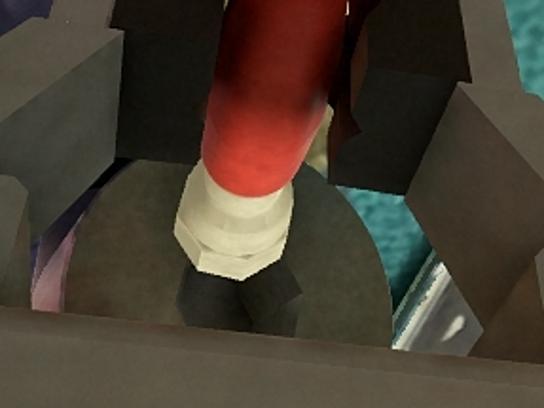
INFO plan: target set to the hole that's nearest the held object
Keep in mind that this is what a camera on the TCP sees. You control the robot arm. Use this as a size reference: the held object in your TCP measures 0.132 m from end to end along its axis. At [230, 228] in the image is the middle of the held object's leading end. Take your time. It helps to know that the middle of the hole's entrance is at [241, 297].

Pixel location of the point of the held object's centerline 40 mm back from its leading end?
[278, 48]
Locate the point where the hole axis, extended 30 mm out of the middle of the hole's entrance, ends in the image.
[338, 231]
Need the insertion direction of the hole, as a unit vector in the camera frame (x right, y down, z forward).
[-0.43, 0.48, 0.76]
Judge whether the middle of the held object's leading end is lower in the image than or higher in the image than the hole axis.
Higher
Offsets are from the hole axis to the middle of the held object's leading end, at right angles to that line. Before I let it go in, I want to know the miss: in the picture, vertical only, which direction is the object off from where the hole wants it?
Up
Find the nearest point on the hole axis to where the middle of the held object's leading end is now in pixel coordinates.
[251, 290]
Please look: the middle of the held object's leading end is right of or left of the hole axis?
Left
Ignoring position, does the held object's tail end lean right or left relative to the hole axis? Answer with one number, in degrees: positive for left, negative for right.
+14
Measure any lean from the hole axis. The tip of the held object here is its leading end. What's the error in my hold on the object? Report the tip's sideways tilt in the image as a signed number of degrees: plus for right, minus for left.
14°
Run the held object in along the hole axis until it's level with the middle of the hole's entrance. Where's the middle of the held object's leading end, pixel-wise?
[221, 237]
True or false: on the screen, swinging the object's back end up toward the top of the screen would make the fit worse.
True
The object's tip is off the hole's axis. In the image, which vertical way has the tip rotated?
Down
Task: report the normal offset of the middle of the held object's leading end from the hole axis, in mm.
8.9 mm
